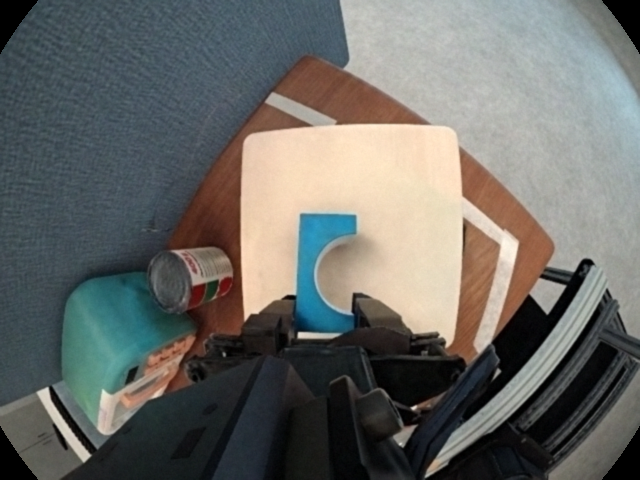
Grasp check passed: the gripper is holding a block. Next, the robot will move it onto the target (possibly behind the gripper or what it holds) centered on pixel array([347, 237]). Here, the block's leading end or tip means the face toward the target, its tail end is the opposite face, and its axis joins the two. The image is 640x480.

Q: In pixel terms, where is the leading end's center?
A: [327, 275]
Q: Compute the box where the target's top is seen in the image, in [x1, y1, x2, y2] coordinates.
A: [243, 126, 456, 349]
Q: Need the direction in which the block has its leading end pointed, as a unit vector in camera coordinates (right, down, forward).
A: [0.03, 0.19, 0.98]
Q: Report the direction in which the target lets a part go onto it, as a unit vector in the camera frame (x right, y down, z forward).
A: [0.19, -0.03, 0.98]
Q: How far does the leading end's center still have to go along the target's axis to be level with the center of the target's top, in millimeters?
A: Can't tell exactly when looking along the axis: about 4 to 21 mm. A side view would settle it.
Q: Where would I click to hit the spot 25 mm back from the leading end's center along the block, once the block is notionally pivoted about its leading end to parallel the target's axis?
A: [319, 283]
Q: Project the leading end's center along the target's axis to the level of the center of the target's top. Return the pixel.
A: [329, 272]
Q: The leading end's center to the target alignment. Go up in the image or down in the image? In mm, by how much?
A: up, 22.5 mm
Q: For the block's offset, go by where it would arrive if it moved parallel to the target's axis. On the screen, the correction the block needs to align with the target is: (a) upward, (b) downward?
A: (a) upward
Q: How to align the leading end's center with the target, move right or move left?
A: right
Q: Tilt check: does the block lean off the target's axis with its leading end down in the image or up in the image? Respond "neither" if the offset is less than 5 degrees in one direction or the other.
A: down
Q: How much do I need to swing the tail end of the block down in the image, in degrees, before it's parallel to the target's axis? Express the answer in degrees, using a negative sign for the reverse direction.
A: 12
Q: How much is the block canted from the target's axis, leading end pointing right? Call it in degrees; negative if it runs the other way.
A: -9
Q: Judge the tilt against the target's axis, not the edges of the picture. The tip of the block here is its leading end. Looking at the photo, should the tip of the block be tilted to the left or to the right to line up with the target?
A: To the right.
